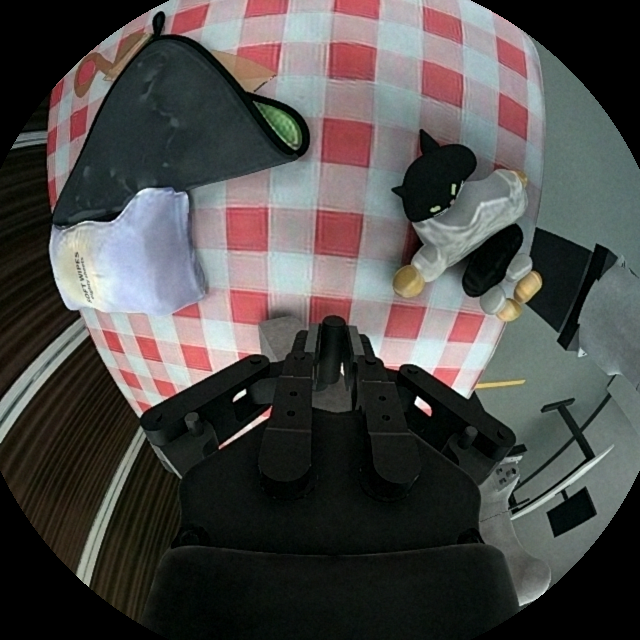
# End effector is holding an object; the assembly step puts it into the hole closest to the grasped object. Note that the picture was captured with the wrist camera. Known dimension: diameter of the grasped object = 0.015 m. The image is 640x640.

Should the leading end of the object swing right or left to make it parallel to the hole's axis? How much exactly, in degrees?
0°
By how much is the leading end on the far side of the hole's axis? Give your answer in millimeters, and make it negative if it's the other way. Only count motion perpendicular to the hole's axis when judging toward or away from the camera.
-4
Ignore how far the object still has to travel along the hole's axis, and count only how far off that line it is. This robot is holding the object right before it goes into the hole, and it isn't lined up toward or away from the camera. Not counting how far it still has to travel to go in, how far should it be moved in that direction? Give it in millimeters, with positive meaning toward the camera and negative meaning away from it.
-4 mm
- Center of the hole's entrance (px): [316, 383]
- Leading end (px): [328, 376]
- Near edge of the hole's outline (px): [316, 391]
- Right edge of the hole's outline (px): [328, 384]
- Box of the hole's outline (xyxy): [305, 375, 328, 391]
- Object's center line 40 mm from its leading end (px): [334, 324]
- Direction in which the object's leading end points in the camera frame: [-0.05, 0.86, 0.50]
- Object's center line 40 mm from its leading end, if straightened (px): [333, 325]
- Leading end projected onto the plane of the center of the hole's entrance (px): [327, 388]
